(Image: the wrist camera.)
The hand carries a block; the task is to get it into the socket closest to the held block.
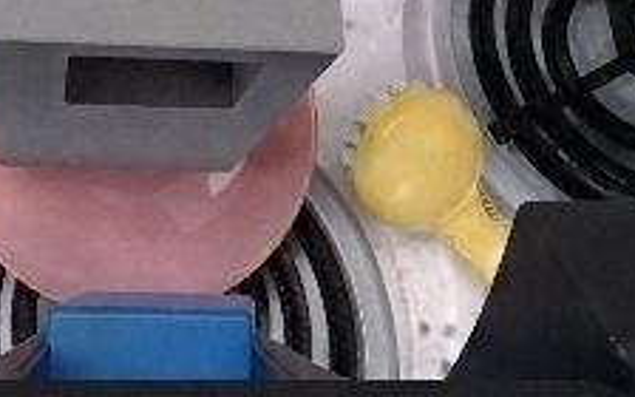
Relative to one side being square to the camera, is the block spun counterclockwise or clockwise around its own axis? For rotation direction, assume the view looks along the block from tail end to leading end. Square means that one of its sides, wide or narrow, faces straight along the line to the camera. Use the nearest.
Counterclockwise
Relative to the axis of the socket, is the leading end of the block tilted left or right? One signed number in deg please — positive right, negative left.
0
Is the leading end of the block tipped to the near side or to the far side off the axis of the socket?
Near side
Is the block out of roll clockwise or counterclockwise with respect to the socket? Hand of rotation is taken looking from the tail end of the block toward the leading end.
Counterclockwise
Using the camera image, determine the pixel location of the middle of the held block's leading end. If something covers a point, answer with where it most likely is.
[158, 299]
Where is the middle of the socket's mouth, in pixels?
[157, 84]
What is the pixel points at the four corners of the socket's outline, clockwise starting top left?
[67, 55], [265, 62], [232, 109], [64, 103]
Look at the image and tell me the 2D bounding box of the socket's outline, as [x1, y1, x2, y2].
[64, 55, 265, 109]
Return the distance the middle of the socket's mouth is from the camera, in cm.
17.3 cm
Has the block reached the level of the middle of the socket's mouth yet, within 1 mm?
No
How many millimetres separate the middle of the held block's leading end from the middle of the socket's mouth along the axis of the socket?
35.0 mm
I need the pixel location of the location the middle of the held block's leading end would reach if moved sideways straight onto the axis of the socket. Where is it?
[156, 300]
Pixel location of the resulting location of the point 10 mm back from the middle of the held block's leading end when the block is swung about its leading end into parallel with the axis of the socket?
[158, 372]
